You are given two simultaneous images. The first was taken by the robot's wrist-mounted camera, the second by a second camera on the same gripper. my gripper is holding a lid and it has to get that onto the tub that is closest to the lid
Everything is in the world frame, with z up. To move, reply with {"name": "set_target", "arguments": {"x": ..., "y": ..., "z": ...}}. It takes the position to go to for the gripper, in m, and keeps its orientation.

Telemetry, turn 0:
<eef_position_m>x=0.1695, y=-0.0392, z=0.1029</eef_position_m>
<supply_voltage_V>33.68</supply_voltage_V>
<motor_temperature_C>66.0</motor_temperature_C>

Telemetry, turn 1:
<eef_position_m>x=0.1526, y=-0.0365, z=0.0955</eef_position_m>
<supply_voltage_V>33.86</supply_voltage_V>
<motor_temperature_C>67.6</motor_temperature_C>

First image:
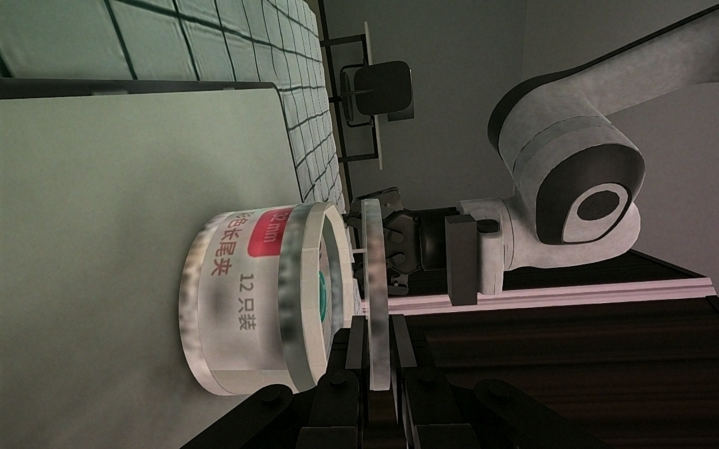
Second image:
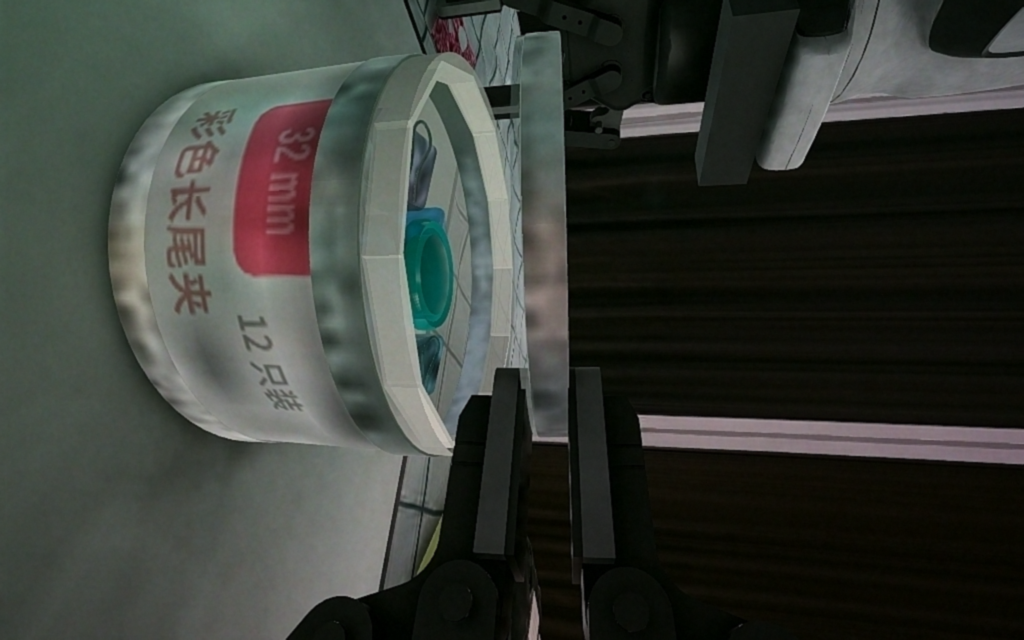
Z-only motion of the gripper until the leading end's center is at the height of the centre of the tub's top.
{"name": "set_target", "arguments": {"x": 0.1526, "y": -0.0365, "z": 0.0827}}

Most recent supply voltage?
33.86 V

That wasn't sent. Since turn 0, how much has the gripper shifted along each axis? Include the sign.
x=-0.0169, y=0.0027, z=-0.0074

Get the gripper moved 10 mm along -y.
{"name": "set_target", "arguments": {"x": 0.1526, "y": -0.0465, "z": 0.0955}}
